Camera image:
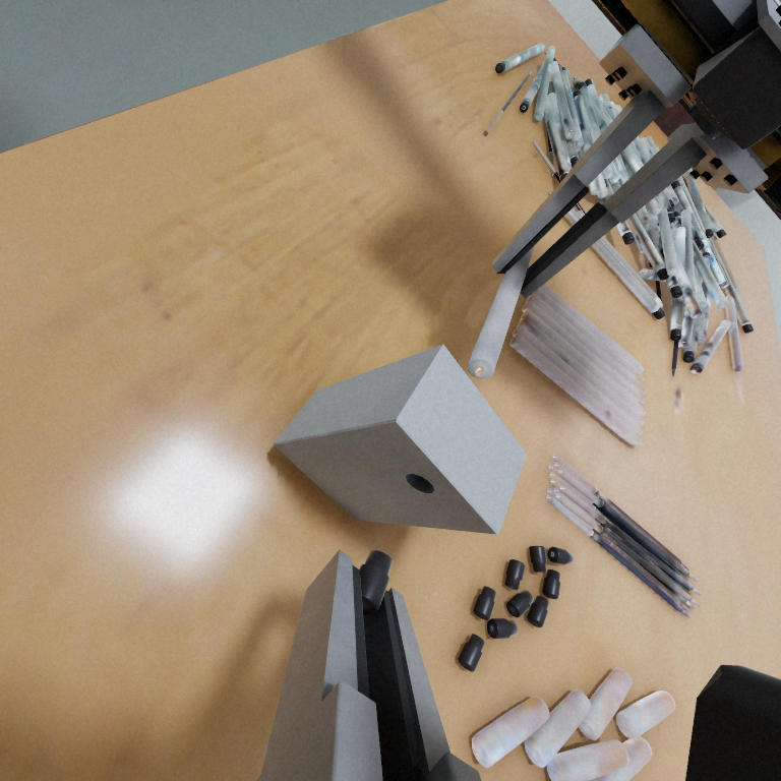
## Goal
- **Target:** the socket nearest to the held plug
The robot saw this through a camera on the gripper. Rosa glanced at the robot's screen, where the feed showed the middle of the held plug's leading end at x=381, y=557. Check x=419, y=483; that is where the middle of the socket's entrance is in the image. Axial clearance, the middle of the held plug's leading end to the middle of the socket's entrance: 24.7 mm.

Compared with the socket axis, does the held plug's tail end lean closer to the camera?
Yes
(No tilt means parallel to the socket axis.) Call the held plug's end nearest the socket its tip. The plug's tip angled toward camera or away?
away
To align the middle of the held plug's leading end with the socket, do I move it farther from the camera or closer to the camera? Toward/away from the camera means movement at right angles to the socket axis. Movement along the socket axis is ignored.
Farther
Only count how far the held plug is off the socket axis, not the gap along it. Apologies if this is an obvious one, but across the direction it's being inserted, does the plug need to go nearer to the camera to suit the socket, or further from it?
further
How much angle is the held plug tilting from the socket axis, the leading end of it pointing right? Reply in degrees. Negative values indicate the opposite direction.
-4.7
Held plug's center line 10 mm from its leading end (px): x=366, y=594
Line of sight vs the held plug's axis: 64.2°
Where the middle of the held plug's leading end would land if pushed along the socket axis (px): x=420, y=481
